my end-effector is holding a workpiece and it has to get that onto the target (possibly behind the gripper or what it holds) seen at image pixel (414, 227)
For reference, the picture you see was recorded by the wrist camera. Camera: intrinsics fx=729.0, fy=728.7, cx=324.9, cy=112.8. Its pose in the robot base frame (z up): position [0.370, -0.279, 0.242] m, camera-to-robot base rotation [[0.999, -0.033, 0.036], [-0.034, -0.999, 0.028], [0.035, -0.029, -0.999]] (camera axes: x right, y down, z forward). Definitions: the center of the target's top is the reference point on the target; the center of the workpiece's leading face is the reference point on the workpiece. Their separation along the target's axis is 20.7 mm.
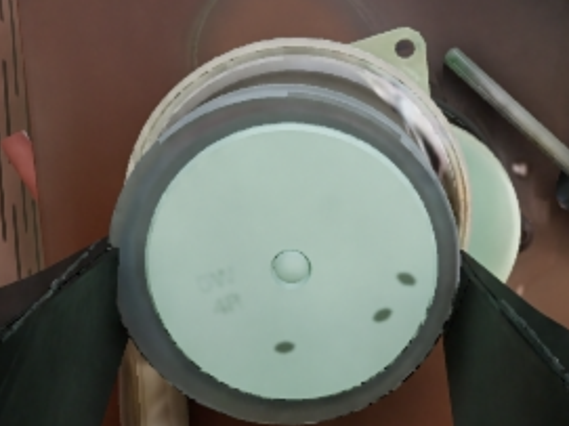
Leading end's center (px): x=299, y=207
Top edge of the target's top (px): x=413, y=118
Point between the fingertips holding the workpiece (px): x=295, y=230
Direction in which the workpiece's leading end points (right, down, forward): [0.01, -0.18, 0.98]
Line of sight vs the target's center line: 11°
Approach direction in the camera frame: [-0.03, 0.03, 1.00]
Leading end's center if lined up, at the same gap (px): x=428, y=239
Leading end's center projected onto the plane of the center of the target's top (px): x=299, y=199

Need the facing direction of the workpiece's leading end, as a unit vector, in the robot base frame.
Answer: [0.05, 0.21, -0.98]

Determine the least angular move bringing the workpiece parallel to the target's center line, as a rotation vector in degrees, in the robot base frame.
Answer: [-12, 3, 0]

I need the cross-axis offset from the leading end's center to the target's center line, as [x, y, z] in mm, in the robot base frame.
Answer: [28.7, -8.2, 0.0]

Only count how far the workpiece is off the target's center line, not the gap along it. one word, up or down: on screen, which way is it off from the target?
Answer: up

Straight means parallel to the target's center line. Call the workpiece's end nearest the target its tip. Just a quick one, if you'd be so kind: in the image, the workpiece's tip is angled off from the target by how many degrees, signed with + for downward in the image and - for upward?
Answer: -12°

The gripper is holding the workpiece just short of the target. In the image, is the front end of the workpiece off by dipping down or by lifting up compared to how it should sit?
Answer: up

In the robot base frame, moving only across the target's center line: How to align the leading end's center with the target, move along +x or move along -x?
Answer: +x

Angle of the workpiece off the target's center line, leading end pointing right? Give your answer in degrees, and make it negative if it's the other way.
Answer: +3

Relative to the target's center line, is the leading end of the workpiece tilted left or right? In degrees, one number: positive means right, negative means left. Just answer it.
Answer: +3
